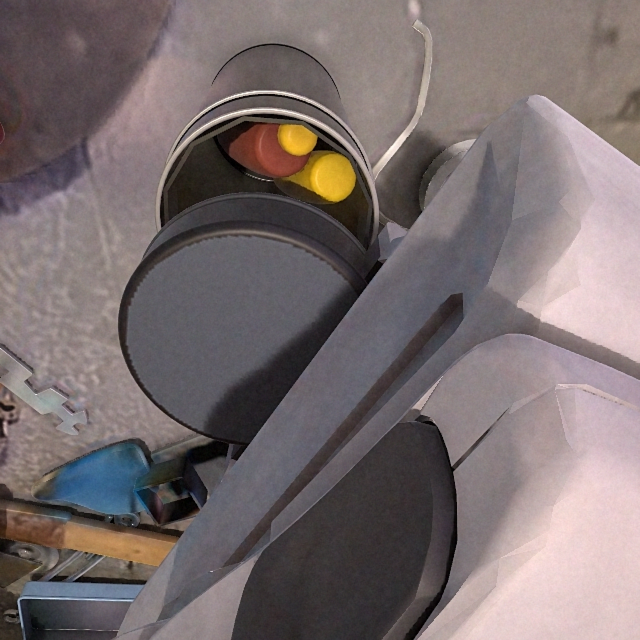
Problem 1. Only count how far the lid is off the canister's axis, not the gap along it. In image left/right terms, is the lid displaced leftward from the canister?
Yes
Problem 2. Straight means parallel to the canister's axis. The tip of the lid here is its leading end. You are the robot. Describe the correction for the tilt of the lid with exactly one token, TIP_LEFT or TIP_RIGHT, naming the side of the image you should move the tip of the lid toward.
TIP_LEFT
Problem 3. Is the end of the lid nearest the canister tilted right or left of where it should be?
right
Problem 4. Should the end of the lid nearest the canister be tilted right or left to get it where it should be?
left
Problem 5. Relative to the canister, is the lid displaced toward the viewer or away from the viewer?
Away from the viewer
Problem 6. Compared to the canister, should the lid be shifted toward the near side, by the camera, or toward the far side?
Toward the near side, 20.4 mm.
